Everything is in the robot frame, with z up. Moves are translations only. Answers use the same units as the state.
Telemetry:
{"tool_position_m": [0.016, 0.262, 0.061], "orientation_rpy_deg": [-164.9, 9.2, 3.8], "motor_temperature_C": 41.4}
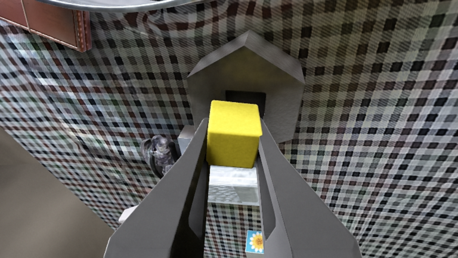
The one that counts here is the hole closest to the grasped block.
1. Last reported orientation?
[-164.9, 9.2, 3.8]
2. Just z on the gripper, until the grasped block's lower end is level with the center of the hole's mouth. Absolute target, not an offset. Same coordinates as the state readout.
[0.016, 0.262, 0.043]
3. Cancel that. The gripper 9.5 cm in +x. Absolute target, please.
[0.111, 0.262, 0.061]
